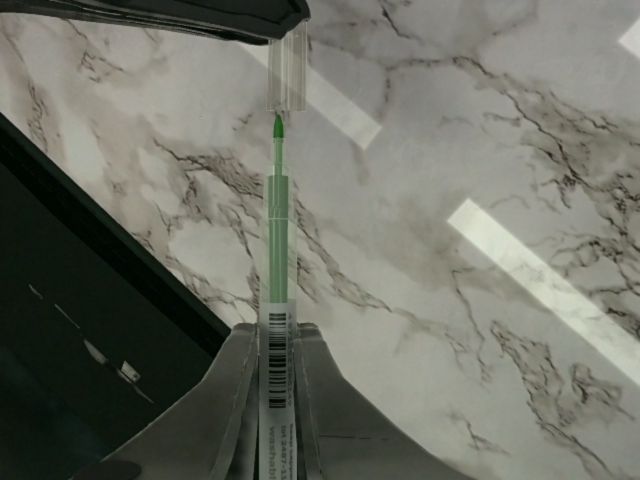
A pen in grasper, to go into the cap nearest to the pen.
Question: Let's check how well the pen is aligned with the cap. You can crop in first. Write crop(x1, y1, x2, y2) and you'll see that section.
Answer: crop(210, 90, 340, 220)
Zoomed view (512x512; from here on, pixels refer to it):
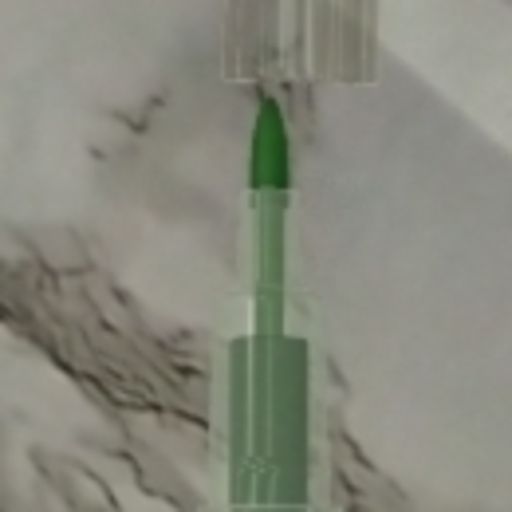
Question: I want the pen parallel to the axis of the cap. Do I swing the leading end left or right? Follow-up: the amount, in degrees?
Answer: right, 1°
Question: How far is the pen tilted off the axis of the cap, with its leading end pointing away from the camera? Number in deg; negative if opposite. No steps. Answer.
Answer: +10
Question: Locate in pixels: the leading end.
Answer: (269, 95)
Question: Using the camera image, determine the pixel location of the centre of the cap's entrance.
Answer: (300, 81)
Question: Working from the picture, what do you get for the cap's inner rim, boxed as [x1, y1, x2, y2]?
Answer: [237, 79, 364, 83]
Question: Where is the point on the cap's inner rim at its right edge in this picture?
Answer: (364, 83)
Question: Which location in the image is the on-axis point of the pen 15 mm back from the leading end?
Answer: (269, 325)
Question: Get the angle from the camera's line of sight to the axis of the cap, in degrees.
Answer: 89°
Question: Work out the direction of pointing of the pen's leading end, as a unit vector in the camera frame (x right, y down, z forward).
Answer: [0.00, -1.00, -0.03]
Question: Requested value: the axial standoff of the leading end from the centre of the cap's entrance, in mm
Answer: 1.0 mm
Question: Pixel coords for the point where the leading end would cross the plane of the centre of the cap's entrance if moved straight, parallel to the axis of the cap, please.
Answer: (270, 79)
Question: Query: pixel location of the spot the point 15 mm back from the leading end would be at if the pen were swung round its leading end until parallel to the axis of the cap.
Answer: (266, 324)
